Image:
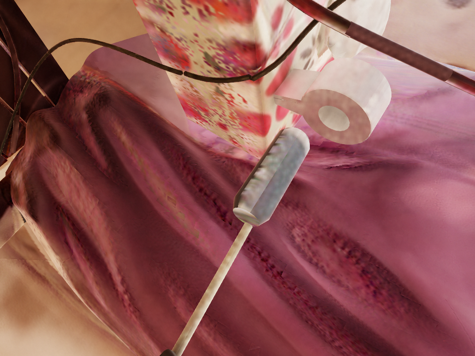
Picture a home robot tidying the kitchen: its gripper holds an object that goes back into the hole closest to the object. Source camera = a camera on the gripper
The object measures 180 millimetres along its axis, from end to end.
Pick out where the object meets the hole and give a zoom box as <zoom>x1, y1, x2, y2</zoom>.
<zoom>180, 20, 400, 240</zoom>
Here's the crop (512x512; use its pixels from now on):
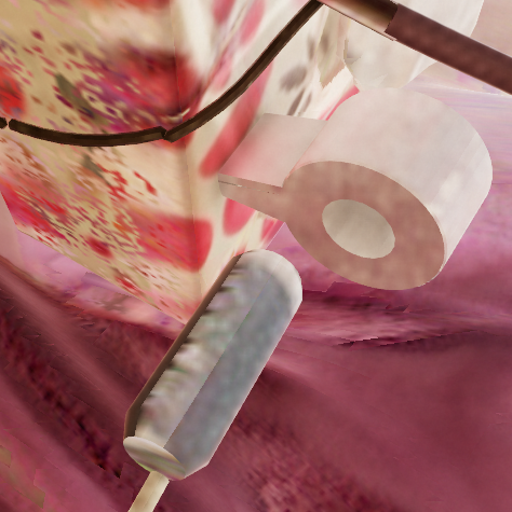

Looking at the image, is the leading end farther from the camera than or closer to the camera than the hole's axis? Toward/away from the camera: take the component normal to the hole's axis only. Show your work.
Leading end at [270, 272], hole at [357, 229]
Gap along the axis ≈ 33.6 mm
Pushed straight in, it lands at [332, 185]
Its miss has a component of 23.5 px closer to the camera
Scale that way ≈ 2.23 px/mm
Offset = 23.5 / 2.23 = 10.5 mm
Answer: closer

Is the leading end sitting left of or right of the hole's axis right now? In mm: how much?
13.0 mm left

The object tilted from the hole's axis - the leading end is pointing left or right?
left

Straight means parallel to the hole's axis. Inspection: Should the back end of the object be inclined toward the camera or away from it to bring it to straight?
The back end should be inclined 9° away from the camera.
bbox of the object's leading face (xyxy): [239, 245, 303, 298]
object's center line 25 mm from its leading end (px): [230, 340]
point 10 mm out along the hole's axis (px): [341, 254]
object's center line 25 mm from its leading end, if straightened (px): [220, 343]
